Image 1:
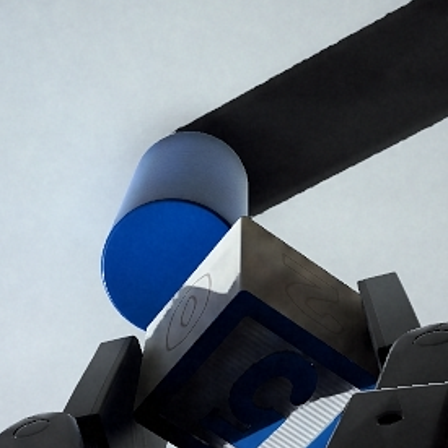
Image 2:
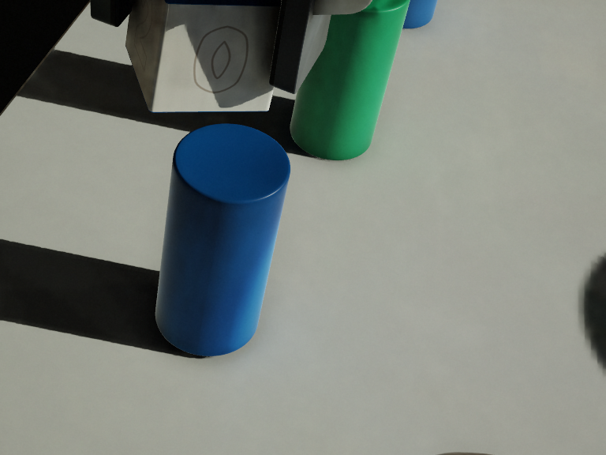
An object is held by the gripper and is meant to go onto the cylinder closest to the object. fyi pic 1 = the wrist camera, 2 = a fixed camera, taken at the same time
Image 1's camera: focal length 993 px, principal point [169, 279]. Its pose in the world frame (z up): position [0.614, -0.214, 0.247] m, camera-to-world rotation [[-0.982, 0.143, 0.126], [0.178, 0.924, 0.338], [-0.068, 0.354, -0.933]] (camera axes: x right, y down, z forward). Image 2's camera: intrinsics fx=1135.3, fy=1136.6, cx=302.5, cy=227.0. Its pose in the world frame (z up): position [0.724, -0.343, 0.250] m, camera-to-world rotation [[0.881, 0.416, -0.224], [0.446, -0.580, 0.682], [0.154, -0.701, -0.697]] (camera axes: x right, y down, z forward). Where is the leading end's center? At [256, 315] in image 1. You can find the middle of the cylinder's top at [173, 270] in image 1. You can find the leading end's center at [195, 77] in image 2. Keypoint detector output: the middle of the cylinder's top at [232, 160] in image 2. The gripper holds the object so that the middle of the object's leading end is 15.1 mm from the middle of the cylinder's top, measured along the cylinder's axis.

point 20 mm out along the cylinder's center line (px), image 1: [166, 309]
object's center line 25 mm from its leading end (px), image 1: [259, 387]
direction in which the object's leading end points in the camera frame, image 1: [0.06, -0.44, 0.90]
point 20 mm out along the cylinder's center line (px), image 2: [241, 98]
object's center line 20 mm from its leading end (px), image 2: [207, 6]
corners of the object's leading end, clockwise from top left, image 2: [124, 43], [239, 45], [269, 111], [147, 112]
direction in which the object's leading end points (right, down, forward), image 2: [-0.20, 0.75, 0.63]
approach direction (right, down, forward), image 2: [-0.15, 0.70, 0.70]
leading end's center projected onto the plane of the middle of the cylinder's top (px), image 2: [190, 123]
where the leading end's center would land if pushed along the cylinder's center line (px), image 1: [255, 286]

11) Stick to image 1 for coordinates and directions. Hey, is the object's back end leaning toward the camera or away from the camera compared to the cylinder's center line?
away

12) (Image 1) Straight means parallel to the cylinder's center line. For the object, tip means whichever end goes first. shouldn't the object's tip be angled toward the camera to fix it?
no

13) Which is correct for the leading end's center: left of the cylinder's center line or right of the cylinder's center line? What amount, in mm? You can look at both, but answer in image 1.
right, 16.5 mm

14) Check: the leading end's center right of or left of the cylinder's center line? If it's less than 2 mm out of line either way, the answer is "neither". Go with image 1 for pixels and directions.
right

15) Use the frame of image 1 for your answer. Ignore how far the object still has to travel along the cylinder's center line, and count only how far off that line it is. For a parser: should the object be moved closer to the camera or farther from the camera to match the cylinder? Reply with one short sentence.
It should be moved closer to the camera.
